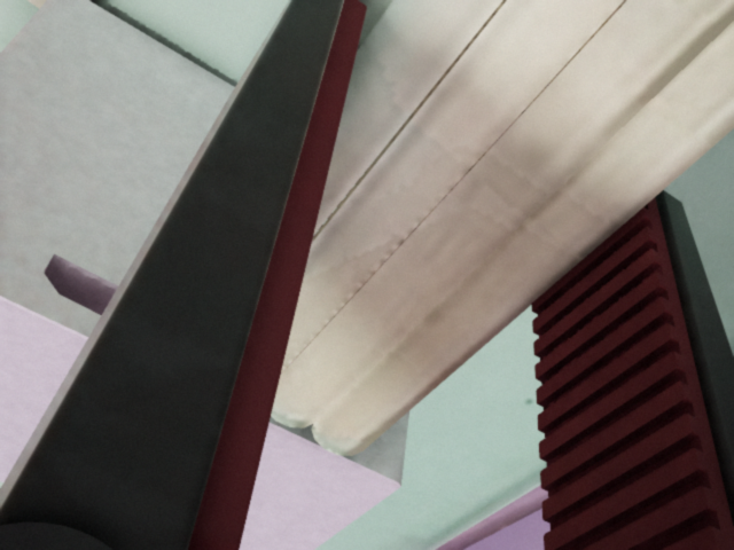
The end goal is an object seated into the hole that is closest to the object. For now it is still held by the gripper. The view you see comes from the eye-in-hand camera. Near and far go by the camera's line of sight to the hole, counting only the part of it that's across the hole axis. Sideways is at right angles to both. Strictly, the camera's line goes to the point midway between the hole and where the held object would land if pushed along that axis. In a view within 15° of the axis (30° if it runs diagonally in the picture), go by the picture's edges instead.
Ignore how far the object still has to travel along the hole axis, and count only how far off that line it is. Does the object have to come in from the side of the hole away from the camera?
No
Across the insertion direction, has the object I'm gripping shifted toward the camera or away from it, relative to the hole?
It has shifted toward the camera.
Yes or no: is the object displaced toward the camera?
Yes
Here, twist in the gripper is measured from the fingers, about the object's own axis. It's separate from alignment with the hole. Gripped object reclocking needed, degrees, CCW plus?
+11°
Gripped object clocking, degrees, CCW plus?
-11°
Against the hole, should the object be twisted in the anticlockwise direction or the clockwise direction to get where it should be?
anticlockwise
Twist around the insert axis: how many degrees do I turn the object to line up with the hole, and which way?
10°, counterclockwise
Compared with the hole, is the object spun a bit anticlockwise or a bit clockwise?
clockwise
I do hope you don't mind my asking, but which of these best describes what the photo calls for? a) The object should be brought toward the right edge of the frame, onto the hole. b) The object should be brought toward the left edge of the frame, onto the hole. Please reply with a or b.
b
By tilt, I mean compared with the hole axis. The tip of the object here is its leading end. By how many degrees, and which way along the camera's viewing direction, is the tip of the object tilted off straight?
2° toward the camera
